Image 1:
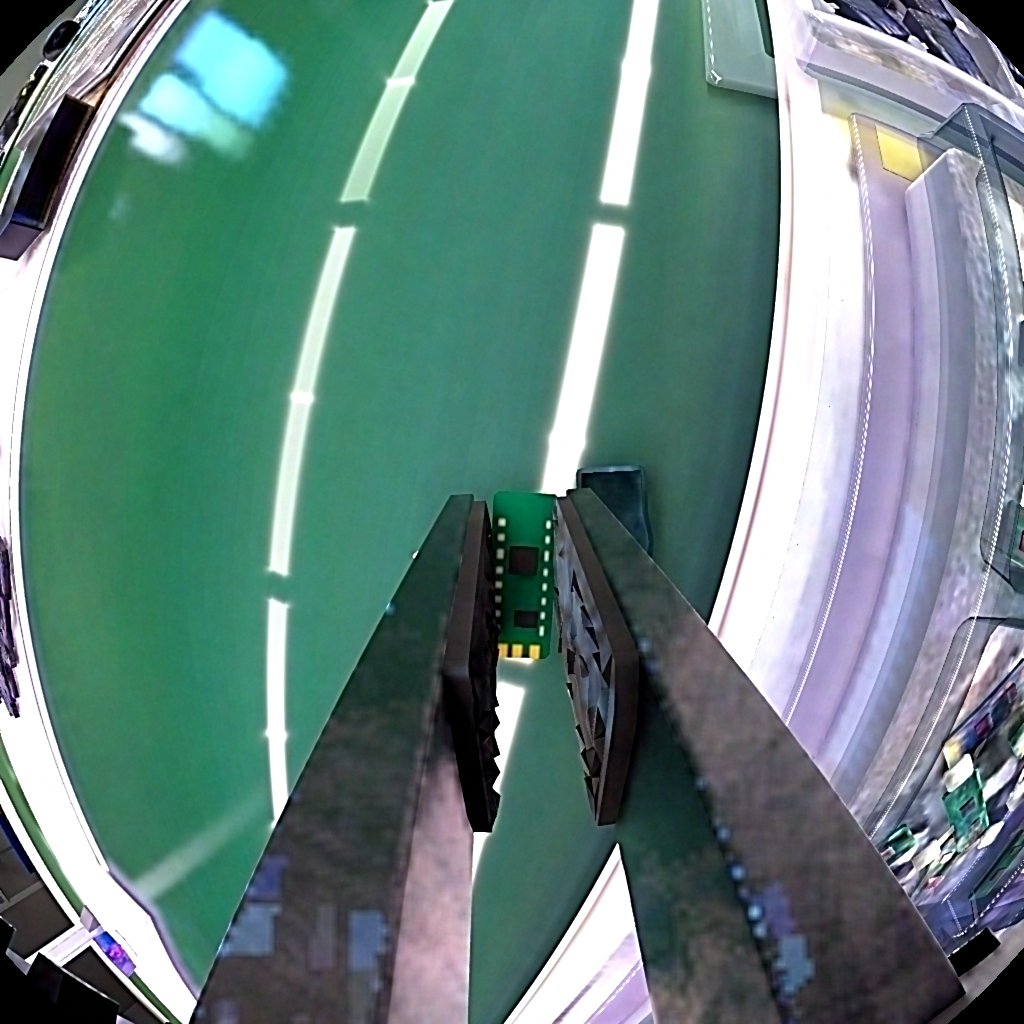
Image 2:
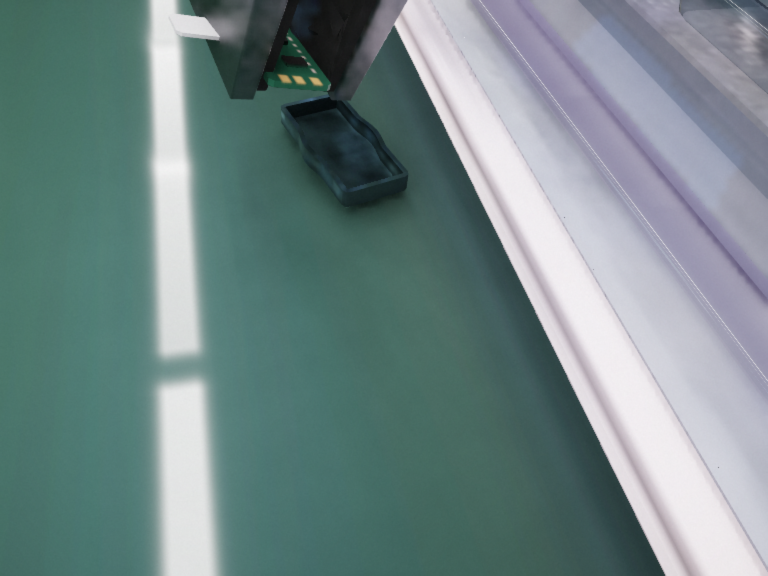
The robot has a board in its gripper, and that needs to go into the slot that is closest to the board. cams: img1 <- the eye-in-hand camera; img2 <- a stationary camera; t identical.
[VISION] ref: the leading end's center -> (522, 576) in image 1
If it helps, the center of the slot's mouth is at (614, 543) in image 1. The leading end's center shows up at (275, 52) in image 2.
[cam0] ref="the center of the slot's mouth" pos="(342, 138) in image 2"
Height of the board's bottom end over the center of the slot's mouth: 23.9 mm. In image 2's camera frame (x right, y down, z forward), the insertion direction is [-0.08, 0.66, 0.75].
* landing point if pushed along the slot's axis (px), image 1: (546, 552)
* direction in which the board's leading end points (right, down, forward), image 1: [0.00, -0.03, 1.00]
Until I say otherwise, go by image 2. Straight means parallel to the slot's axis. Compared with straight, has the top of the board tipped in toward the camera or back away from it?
It has tipped 8 degrees back away from the camera.
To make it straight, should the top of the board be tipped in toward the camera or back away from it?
It should be tipped 8 degrees in toward the camera.
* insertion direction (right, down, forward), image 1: [0.25, -0.09, 0.97]
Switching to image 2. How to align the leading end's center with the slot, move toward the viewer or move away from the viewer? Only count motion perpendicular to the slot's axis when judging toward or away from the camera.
away
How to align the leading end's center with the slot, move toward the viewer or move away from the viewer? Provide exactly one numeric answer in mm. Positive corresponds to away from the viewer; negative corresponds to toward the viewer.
7.6
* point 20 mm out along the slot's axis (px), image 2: (345, 52)
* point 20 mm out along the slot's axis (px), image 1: (610, 561)
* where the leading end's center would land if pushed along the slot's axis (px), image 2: (280, 160)
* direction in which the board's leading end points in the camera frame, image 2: [-0.27, 0.75, 0.60]
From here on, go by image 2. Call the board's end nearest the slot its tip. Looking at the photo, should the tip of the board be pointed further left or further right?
It should be pointed further right.
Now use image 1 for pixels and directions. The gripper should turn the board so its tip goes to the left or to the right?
So the tip goes to the right.
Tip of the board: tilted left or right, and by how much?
Left by 14°
